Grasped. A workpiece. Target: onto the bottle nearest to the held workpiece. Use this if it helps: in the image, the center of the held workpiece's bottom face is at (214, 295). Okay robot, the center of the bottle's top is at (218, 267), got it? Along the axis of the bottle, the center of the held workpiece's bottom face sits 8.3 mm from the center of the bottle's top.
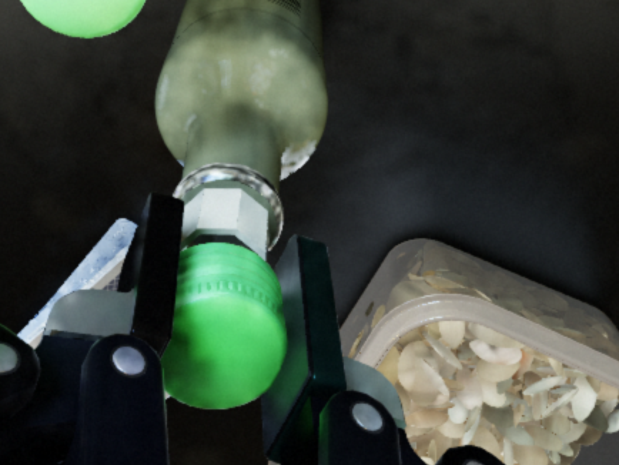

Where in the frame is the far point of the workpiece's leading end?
(208, 349)

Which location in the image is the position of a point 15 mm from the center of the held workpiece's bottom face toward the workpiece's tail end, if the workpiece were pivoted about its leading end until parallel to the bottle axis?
(206, 352)

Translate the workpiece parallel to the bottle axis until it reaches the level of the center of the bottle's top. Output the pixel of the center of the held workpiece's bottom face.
(218, 267)

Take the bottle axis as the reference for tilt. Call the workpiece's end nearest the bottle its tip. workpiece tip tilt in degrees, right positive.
-7

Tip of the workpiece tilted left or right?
Left

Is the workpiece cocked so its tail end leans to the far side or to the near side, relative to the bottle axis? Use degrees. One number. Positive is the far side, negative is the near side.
-5

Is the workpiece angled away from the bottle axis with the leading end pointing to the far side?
Yes
